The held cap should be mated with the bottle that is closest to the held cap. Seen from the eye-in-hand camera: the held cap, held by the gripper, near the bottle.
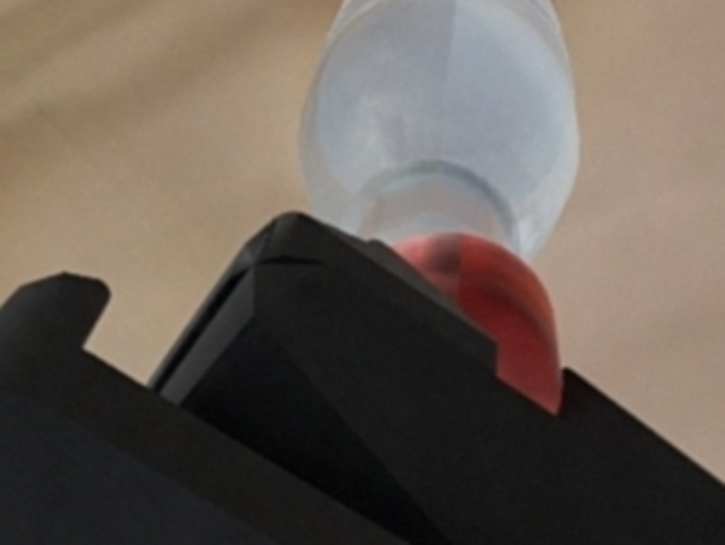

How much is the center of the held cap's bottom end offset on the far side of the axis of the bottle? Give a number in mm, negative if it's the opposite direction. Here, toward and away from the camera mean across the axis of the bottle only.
-3.7

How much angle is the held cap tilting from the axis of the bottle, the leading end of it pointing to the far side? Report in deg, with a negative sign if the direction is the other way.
0
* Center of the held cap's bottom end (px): (447, 335)
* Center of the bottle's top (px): (425, 284)
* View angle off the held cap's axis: 29°
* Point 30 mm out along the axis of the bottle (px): (417, 381)
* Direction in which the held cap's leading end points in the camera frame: [0.02, -0.54, 0.84]
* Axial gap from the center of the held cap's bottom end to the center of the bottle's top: 22.8 mm
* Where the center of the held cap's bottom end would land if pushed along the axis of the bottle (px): (449, 265)
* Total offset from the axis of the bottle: 5.3 mm
